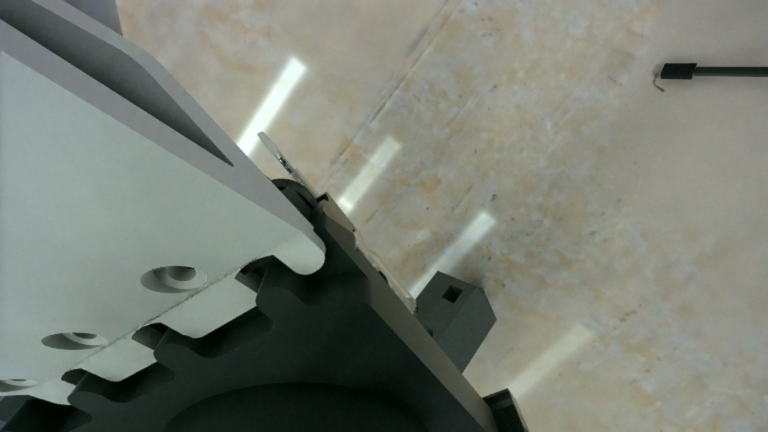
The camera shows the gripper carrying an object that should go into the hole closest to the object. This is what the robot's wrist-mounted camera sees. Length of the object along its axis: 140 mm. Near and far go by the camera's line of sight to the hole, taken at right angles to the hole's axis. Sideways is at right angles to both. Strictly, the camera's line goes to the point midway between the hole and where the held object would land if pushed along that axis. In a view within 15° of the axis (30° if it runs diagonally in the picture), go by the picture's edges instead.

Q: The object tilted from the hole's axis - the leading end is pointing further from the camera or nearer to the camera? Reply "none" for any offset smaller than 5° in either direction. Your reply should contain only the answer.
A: none

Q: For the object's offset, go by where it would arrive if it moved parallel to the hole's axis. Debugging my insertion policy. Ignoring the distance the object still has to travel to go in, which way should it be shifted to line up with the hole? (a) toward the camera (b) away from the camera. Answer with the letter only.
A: a

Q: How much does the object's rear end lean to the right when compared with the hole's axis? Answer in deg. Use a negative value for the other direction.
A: 0

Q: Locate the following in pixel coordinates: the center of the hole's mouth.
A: (421, 335)

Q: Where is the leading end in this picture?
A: (410, 311)

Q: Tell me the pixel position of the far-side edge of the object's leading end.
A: (405, 306)

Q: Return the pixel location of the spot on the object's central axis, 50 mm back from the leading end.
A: (370, 264)

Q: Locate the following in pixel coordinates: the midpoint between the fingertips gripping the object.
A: (367, 263)

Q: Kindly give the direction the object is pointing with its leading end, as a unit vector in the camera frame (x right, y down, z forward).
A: [0.50, 0.70, 0.51]

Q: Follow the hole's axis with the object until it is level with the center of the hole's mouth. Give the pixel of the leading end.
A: (420, 323)

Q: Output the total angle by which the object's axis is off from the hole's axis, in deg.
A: 1°
